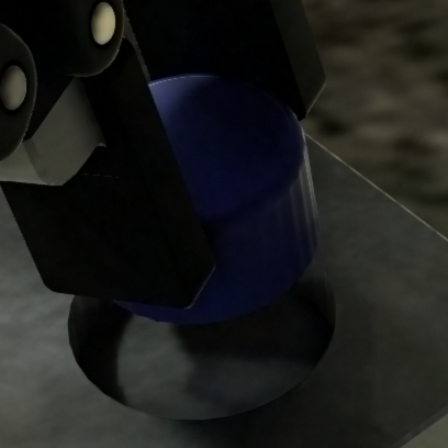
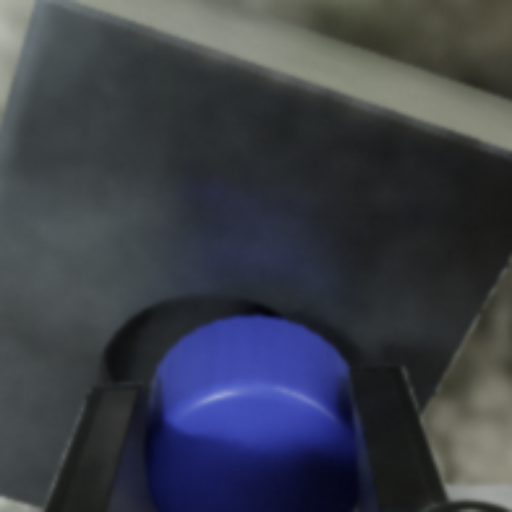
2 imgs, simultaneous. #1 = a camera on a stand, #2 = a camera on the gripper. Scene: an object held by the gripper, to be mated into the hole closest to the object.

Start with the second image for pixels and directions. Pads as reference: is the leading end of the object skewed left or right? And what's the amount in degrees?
1° right
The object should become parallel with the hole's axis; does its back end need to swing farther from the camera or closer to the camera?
farther
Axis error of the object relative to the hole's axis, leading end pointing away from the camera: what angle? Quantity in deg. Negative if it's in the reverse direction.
2
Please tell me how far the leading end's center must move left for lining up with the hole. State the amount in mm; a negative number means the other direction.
7
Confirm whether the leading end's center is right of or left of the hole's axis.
right
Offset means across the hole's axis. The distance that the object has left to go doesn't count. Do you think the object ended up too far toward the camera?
Yes
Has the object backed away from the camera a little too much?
No
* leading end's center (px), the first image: (202, 237)
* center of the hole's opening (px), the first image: (201, 315)
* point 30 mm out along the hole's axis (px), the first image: (180, 154)
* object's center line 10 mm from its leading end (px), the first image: (192, 184)
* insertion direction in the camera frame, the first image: [0.14, 0.66, 0.73]
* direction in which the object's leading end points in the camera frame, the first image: [0.18, 0.67, 0.72]
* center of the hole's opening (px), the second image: (210, 391)
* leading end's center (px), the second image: (253, 405)
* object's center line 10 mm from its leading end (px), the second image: (253, 448)
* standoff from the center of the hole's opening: 7 mm
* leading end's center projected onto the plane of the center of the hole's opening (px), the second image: (252, 376)
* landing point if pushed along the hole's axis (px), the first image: (207, 275)
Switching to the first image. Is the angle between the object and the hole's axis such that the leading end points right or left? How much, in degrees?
2° right
